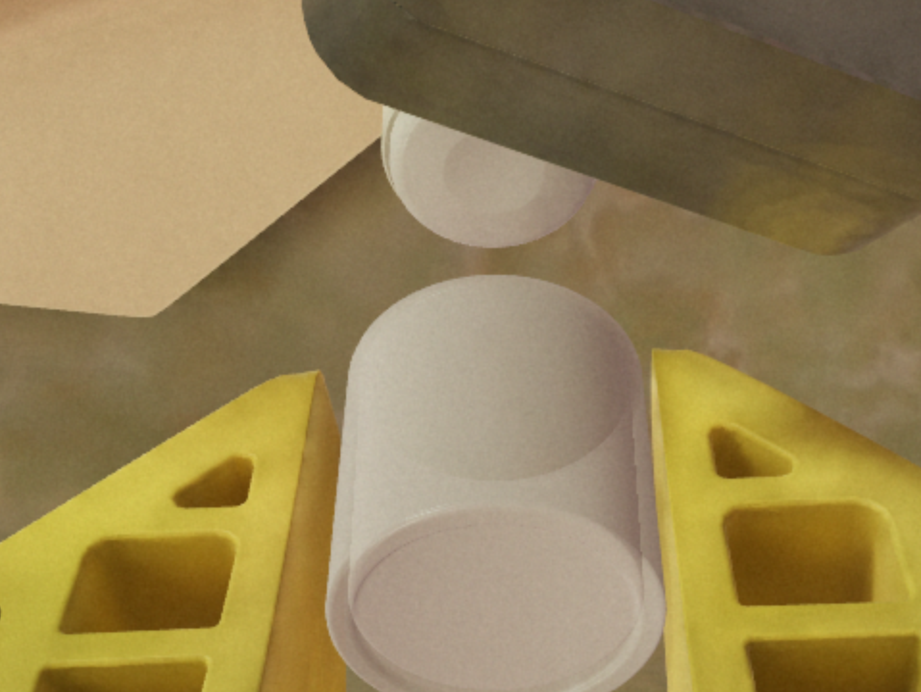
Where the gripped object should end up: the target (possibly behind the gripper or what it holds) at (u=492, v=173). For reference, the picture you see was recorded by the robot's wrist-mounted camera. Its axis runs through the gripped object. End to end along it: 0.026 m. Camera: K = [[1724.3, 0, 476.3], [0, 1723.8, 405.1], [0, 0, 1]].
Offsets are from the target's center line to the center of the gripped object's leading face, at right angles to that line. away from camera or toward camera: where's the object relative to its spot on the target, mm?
away from camera, 1.6 mm
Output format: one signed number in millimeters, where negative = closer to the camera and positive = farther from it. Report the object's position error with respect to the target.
1.6
